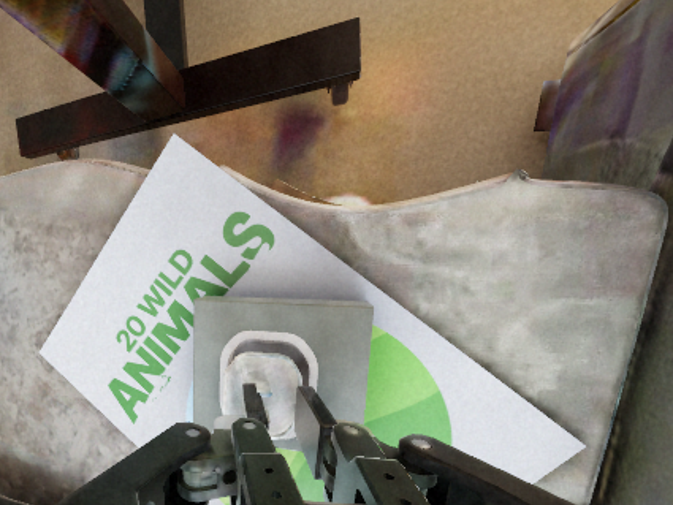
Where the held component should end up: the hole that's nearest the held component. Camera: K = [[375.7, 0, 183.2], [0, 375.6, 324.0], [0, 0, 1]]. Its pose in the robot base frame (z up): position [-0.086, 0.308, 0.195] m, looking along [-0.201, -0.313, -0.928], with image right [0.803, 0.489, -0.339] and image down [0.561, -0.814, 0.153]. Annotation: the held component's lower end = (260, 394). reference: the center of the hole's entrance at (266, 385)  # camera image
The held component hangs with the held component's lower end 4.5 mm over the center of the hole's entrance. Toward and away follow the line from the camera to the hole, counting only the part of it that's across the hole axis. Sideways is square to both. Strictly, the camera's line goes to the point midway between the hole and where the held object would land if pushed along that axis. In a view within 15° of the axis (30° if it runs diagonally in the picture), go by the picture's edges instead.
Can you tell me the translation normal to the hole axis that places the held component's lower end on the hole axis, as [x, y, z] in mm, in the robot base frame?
[-0.3, 3.6, 0.0]

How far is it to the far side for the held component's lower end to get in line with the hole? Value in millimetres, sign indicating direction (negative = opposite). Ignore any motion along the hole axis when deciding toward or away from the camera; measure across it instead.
-3.6

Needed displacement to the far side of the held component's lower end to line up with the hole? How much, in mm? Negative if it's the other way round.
-3.6

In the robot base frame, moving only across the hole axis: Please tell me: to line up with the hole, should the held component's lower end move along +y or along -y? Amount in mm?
3.6 mm +y

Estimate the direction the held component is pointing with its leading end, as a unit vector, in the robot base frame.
[-0.20, -0.10, -0.97]

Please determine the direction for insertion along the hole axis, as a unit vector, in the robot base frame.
[0.00, 0.00, -1.00]
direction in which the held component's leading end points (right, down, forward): [0.12, -0.19, 0.98]
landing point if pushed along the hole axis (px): (262, 391)
